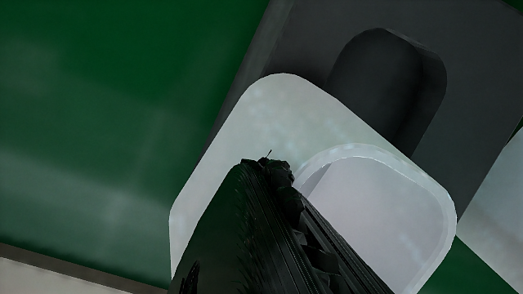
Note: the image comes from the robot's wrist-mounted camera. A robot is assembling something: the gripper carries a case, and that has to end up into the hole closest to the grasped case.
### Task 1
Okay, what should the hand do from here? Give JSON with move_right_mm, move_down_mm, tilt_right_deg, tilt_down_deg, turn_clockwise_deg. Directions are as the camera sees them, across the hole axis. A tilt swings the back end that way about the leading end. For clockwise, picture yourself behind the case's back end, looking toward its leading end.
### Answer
{"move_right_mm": 24.1, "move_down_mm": -6.8, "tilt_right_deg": 0, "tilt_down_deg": -1, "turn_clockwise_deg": -8}

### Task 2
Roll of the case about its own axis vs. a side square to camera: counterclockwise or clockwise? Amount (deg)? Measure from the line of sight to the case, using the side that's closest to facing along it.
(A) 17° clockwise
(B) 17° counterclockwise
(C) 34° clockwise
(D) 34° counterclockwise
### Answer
D
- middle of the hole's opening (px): (363, 133)
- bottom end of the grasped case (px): (260, 175)
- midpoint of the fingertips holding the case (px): (239, 195)
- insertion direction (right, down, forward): [-0.18, -0.33, 0.92]
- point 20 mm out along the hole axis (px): (402, 166)
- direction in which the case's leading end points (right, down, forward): [-0.19, -0.35, 0.92]
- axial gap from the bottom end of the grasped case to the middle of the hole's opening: 0.004 m
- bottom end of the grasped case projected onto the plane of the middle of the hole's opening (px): (257, 168)
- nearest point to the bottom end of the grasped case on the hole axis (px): (370, 139)
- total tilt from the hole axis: 1°
